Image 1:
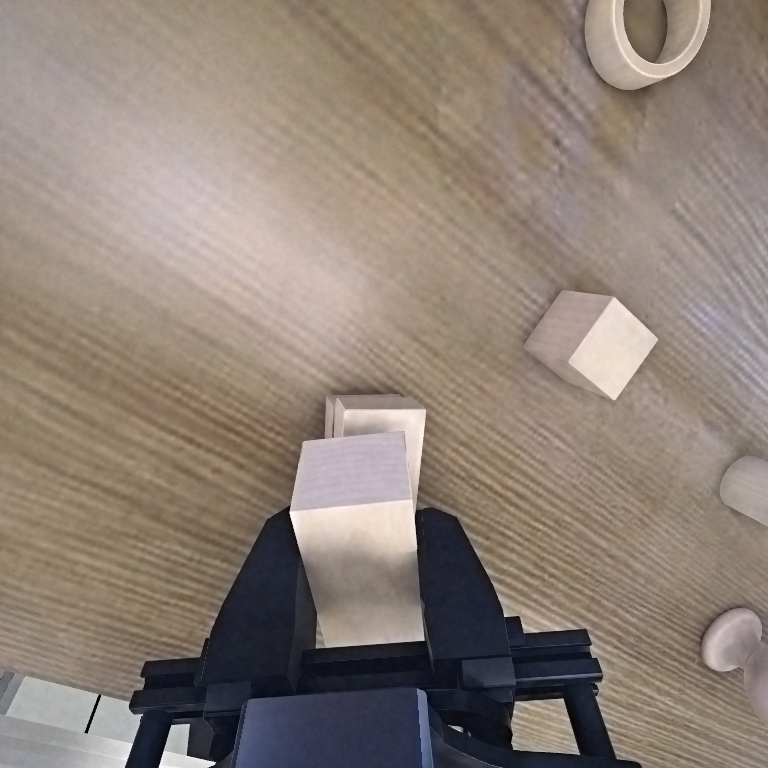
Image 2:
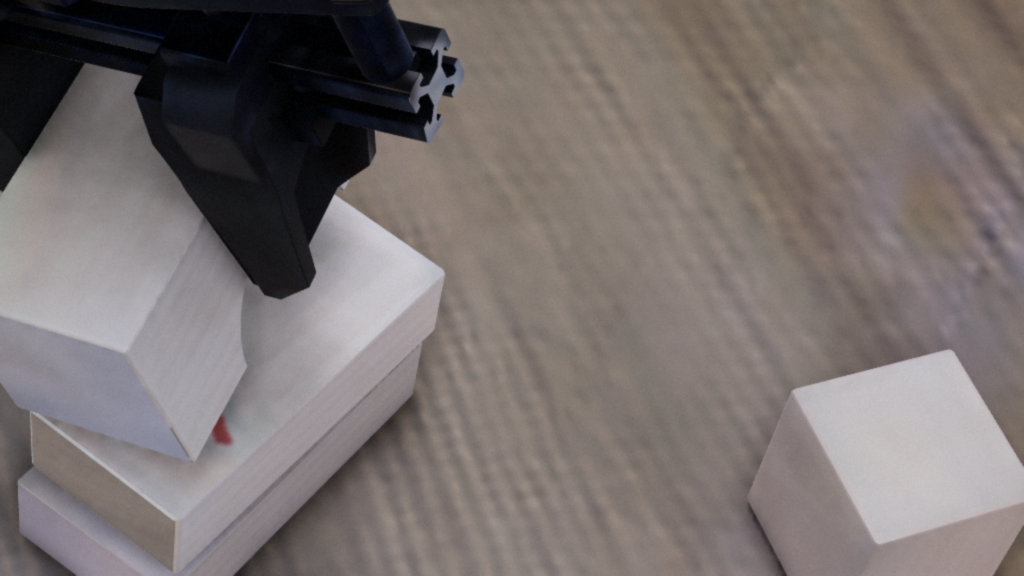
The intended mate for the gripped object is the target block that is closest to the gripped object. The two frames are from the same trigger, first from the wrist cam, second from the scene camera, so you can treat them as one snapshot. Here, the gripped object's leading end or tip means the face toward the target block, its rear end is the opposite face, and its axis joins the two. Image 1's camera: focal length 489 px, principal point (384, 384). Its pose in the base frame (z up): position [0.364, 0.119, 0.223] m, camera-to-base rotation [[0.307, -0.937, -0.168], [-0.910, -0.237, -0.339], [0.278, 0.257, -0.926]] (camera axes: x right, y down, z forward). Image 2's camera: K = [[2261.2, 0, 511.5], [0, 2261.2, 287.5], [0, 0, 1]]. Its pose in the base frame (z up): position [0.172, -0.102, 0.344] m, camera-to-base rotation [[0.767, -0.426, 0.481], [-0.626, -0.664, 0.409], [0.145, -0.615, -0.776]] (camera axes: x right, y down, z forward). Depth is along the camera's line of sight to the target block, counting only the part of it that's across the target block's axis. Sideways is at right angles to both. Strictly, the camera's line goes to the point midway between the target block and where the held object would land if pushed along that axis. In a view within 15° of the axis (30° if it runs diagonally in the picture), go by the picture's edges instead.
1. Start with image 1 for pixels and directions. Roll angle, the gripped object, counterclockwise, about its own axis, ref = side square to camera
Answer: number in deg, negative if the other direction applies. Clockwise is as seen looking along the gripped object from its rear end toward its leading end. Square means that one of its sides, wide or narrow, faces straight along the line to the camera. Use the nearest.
+6.7

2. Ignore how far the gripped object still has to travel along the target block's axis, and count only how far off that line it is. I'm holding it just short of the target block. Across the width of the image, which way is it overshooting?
To the left.

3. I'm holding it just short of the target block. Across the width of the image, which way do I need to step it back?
To the right.

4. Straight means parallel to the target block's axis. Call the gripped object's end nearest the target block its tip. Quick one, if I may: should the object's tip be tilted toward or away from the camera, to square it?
Away

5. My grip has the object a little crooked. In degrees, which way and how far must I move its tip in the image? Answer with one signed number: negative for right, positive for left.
18.6°

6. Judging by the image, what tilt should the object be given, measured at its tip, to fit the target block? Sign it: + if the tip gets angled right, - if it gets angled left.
-18.6°

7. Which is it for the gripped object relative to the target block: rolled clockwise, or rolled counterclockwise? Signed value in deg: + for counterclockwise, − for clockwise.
+12.9

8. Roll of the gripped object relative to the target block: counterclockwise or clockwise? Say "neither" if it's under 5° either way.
Counterclockwise

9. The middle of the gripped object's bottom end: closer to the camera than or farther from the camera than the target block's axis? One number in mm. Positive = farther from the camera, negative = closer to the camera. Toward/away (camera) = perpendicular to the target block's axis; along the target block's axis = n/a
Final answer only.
-3.5

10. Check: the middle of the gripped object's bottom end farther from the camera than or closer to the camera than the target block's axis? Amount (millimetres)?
Closer, 3.5 mm
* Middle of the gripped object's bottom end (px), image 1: (366, 513)
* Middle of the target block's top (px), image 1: (379, 493)
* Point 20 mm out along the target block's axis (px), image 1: (397, 523)
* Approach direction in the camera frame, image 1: [-0.28, -0.26, 0.93]
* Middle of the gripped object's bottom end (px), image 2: (207, 256)
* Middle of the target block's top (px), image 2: (245, 334)
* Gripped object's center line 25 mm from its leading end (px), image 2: (151, 154)
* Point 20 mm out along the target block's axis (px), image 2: (253, 249)
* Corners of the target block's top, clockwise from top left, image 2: (23, 404), (304, 169), (450, 270), (179, 523)
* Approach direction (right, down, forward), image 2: [-0.14, 0.61, 0.78]
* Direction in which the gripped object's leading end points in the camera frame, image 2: [0.19, 0.54, 0.82]
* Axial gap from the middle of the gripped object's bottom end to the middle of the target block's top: 12.0 mm
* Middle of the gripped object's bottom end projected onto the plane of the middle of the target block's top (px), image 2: (203, 307)
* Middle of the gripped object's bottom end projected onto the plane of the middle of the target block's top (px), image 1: (357, 496)
